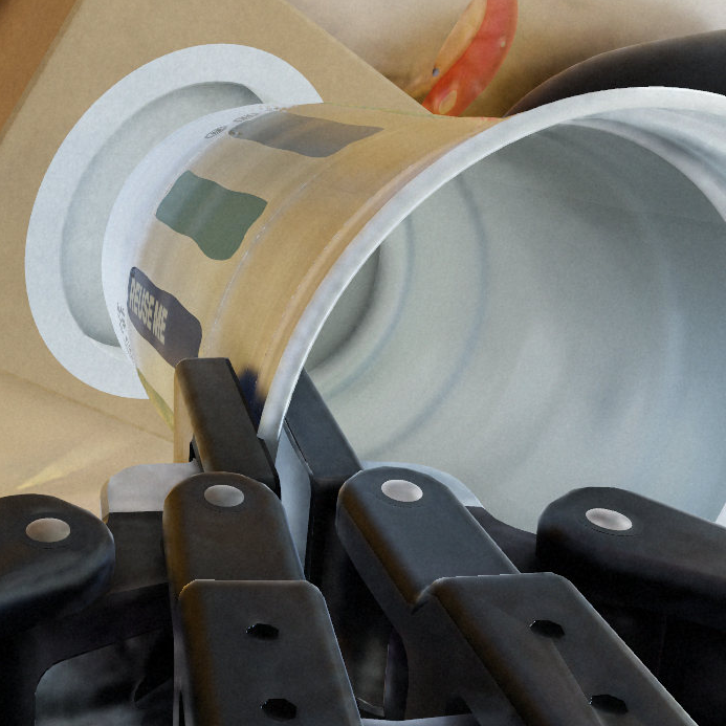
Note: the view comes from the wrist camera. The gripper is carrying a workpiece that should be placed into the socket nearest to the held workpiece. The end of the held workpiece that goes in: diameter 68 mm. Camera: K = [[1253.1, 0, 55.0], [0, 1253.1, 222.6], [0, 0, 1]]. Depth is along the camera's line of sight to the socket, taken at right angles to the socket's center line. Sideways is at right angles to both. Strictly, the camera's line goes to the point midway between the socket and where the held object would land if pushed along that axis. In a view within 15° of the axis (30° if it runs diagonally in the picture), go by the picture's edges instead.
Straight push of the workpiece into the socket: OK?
No. Tilt the workpiece's tail end 18° away from the camera, pivoting on its leading end. Shift the workpiece 3.5 mm away from the camera. Then guide it straight in.
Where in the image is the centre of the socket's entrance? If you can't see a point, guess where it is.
[193, 229]
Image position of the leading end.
[244, 255]
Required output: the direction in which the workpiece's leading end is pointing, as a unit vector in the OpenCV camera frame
[-0.23, -0.20, 0.95]
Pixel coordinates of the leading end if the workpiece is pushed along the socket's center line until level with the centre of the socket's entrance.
[185, 219]
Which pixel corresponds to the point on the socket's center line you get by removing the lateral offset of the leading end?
[251, 265]
